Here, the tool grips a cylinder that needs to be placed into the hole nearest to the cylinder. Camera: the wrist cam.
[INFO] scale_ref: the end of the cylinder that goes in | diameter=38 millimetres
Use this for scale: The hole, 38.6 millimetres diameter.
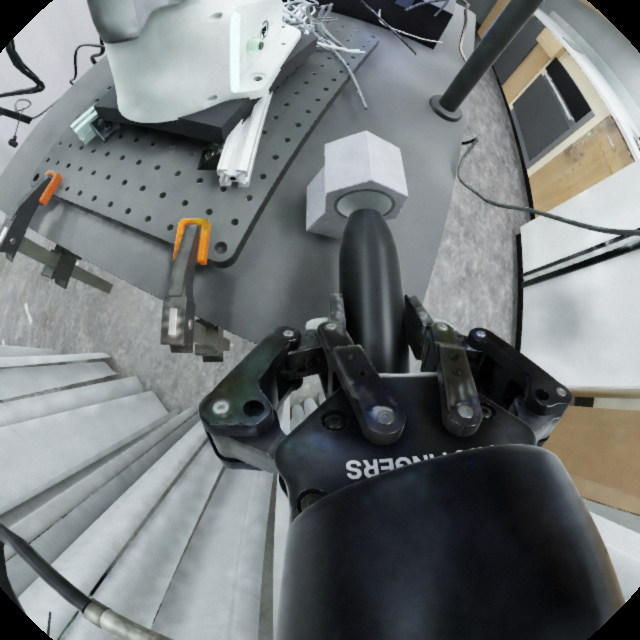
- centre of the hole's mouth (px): [364, 206]
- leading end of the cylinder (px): [365, 218]
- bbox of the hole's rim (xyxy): [337, 191, 391, 218]
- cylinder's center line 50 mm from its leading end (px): [370, 282]
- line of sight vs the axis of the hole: 59 degrees
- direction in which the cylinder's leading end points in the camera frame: [0.00, -0.95, 0.31]
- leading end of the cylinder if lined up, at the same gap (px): [365, 218]
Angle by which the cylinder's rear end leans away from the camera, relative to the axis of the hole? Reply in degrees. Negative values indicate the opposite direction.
-9
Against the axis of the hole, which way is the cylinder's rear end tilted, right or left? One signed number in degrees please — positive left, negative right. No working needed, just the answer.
-1
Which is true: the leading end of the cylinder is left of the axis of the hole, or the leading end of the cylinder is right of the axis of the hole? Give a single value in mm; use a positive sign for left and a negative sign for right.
+0.2
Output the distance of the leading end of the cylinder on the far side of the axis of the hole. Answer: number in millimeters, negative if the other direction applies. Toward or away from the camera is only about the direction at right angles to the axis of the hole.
-0.4
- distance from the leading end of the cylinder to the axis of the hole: 0.4 mm
